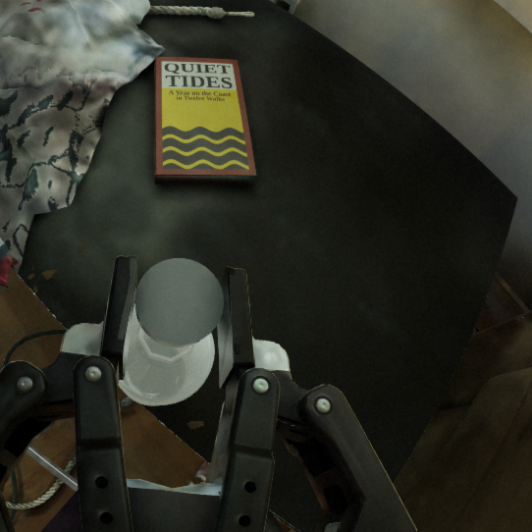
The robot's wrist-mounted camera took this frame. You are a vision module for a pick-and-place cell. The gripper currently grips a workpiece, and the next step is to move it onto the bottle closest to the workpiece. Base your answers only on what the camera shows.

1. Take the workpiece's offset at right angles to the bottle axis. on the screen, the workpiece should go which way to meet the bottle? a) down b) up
a

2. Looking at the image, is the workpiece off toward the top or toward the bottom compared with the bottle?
It's off toward the top of the image.

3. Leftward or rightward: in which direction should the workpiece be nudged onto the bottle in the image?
Leftward

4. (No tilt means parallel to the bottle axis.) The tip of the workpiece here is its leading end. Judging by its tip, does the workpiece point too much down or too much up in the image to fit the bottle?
up

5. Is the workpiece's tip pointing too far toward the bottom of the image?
No

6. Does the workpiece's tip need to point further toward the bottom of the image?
Yes
